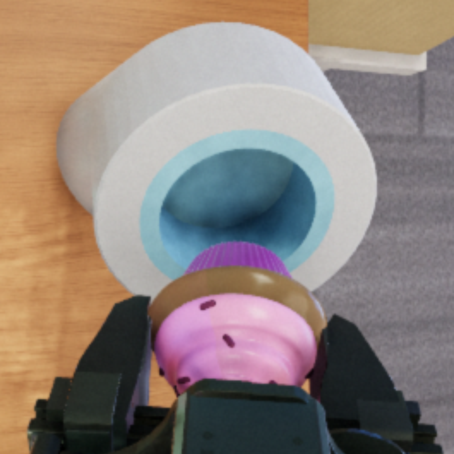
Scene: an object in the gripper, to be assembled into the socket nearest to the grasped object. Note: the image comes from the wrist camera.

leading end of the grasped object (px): (237,275)
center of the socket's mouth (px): (238,219)
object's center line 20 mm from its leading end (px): (236,324)
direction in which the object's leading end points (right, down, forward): [0.04, -0.72, 0.70]

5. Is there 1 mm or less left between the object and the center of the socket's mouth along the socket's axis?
no
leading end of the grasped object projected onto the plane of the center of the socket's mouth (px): (224,230)

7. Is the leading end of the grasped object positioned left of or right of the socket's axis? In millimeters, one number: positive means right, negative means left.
-5.5

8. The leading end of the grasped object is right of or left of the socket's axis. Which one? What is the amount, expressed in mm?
5.5 mm left

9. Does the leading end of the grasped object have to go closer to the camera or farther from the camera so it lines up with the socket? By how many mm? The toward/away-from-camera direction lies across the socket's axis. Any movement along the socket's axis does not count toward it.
3.1 mm closer

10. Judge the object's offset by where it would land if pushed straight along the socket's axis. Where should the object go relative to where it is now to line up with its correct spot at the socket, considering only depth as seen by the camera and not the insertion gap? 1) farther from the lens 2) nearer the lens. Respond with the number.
2
